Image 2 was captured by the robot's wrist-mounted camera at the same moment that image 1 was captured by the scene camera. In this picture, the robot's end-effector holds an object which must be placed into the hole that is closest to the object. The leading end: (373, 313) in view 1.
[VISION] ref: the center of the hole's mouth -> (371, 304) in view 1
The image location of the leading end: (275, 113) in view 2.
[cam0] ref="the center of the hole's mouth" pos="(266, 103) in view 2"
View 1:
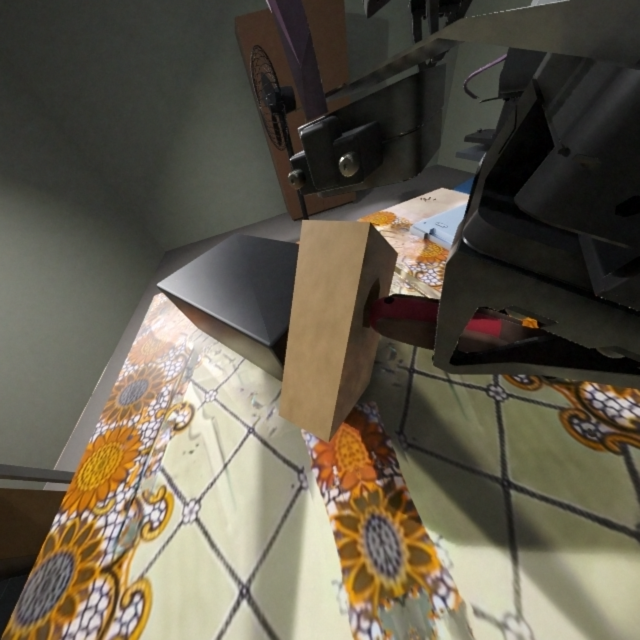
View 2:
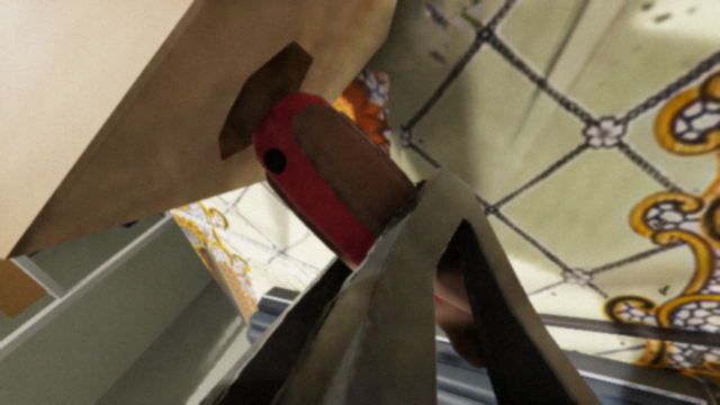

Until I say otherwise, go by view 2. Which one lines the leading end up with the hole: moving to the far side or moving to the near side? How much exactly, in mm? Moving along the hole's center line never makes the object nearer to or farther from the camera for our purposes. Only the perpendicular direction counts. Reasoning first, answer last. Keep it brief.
View 2: leading end at (275, 113), hole at (266, 103)
View 1: leading end at (373, 313), hole at (371, 304)
Let g be the gap along the axis, d the offset away from view 2's camera, and s the offset downward in view 2
s ≈ 0.3 mm
In view 2 it looks 3.4 mm out along the axis: 0.96 g + 0.29 d = 3.4
In view 1 it looks 5.1 mm across the axis (down is positive): 1.0 d + 0.04 s = 5.1
Solving: g = 2.0 mm, d = 5.1 mm
Final answer: 5.1 mm to the near side

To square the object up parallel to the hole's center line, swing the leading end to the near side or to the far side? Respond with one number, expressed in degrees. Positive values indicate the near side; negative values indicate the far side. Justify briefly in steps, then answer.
If it were straight, the object would be seen about 75° from end-on
It's seen about 74° from end-on
Its rear end leans 75 - 74 = 1° to the near side, so its leading end points to the far side
Final answer: 1

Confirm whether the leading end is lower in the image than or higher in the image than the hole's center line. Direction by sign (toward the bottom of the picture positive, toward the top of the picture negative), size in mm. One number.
0.3

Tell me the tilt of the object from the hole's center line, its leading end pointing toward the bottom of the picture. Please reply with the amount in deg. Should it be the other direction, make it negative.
-6
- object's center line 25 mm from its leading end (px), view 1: (413, 321)
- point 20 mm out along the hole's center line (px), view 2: (328, 157)
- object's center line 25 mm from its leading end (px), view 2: (342, 182)
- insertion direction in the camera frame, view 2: [-0.76, -0.65, -0.11]
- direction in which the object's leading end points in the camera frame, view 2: [-0.69, -0.72, -0.08]
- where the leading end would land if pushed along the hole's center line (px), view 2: (270, 108)
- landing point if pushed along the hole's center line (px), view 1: (370, 312)

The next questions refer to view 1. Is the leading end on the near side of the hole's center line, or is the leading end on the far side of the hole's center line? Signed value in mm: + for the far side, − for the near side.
0.0
